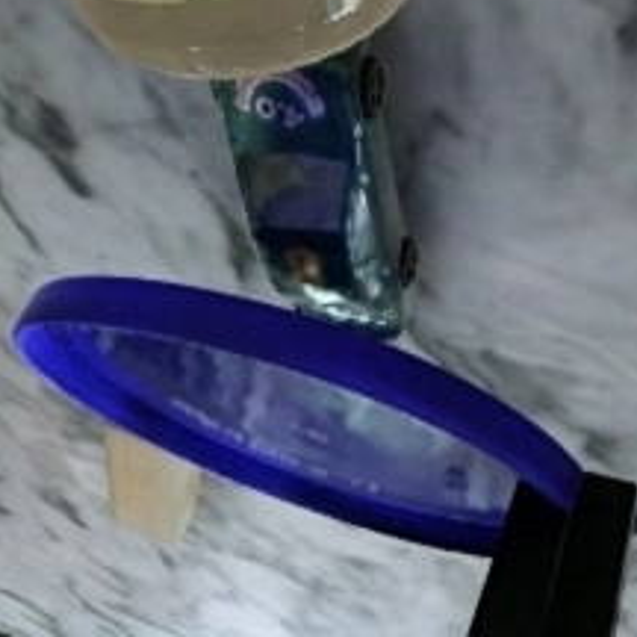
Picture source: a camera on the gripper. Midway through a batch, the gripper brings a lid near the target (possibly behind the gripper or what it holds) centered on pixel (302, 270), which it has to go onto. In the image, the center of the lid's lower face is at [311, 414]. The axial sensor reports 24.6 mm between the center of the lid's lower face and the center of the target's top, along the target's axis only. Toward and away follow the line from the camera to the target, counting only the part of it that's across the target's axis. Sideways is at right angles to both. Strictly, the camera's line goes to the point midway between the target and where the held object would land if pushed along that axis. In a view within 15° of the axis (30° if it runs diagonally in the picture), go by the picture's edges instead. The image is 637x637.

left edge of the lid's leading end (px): [40, 306]
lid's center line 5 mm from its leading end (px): [299, 445]
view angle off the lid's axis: 76.1°
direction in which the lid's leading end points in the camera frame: [0.30, -0.82, 0.49]
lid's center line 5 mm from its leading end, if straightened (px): [299, 442]
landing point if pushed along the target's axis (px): [363, 295]
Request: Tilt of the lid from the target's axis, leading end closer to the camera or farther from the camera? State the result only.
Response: closer
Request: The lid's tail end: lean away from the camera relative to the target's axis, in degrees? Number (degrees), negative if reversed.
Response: 13.5
